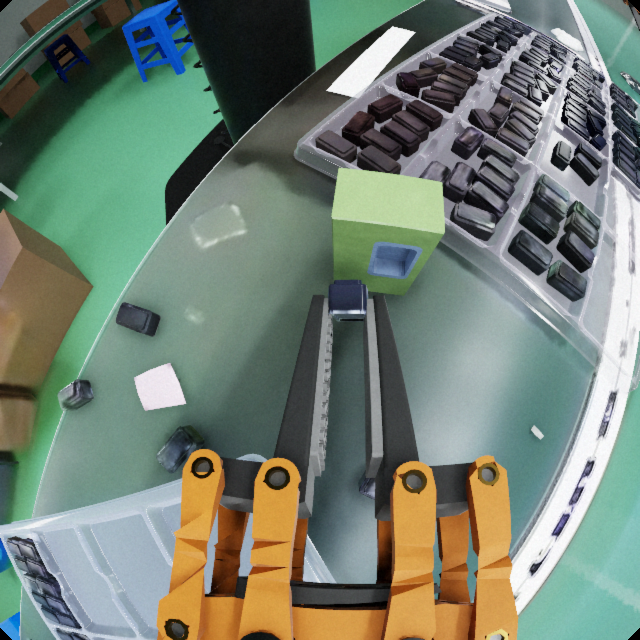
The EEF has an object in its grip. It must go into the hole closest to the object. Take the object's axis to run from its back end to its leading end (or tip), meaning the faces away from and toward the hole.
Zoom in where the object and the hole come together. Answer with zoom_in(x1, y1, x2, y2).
zoom_in(260, 170, 450, 360)
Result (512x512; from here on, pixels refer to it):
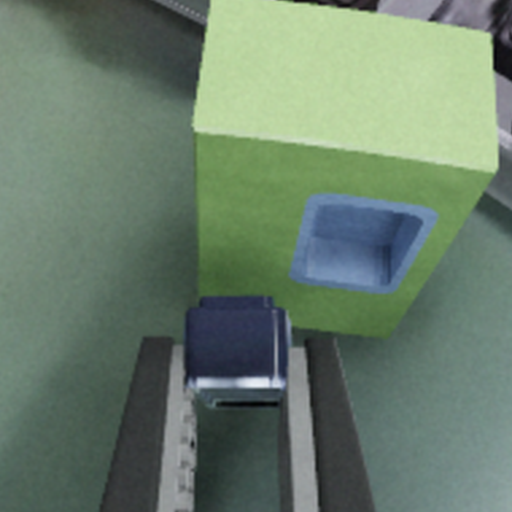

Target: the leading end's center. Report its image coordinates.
[243, 313]

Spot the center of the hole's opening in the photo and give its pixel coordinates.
[356, 249]

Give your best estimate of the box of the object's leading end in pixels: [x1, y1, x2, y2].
[197, 294, 281, 329]

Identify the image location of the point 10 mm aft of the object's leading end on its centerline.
[242, 378]

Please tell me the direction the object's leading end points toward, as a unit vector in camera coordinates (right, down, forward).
[0.02, -0.99, 0.11]

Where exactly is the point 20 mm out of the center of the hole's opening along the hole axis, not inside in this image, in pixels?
[348, 369]

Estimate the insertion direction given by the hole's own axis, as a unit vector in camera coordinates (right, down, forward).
[0.14, -0.97, 0.22]

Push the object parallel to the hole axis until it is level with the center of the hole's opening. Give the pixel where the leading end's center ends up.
[252, 236]

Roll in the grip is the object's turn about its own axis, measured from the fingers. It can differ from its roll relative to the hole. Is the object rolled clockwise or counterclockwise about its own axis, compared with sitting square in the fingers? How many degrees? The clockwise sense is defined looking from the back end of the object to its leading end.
6.2° counterclockwise

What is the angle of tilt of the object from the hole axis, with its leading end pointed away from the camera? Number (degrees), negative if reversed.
-7.3

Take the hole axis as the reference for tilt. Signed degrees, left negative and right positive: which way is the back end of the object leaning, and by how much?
+5.7°

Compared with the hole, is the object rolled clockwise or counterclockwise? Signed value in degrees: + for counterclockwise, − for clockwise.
+7.3

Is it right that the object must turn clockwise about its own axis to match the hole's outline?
Yes
